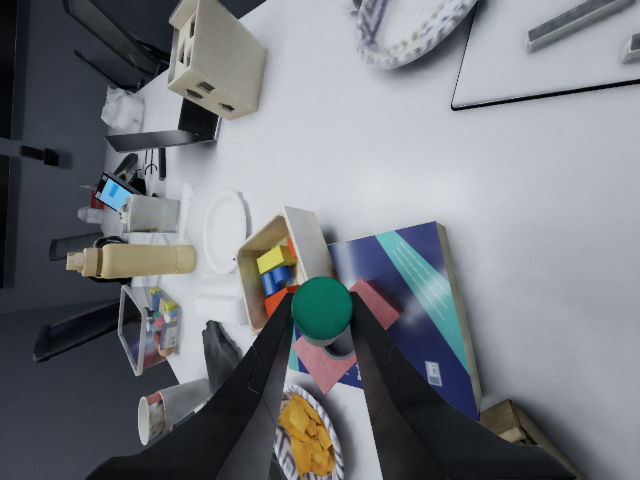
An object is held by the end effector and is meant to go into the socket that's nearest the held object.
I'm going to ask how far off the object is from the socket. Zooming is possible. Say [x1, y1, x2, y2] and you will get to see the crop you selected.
[260, 280, 390, 410]
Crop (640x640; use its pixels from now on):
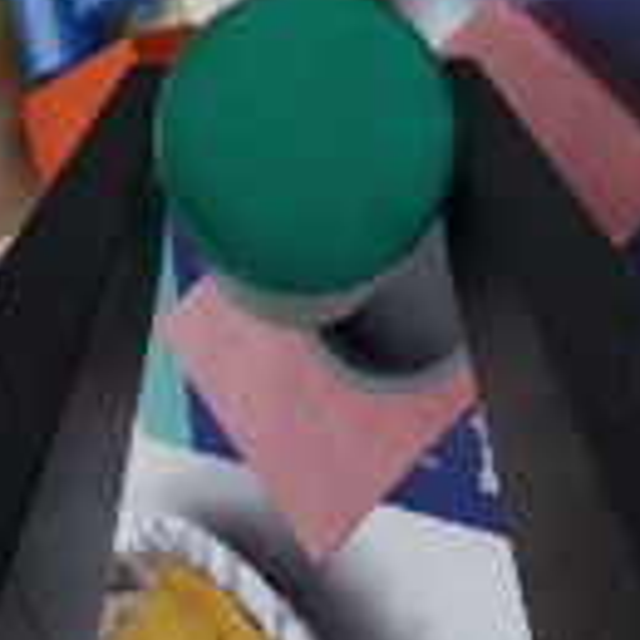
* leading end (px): (297, 215)
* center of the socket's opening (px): (389, 276)
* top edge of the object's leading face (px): (297, 111)
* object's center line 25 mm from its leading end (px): (297, 181)
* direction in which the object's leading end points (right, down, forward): [0.00, 0.53, 0.85]

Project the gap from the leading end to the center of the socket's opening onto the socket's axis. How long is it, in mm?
Unclear when looking along the axis: probably 21 to 42 mm. A look from the side would settle it.
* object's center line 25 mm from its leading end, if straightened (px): (257, 208)
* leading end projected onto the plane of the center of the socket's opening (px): (339, 221)

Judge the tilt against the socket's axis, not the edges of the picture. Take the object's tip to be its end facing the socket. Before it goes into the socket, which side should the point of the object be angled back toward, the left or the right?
It should be angled back toward the right.

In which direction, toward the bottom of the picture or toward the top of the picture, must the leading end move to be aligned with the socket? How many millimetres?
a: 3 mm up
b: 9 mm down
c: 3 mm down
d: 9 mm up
b

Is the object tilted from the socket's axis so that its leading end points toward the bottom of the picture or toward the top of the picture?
down
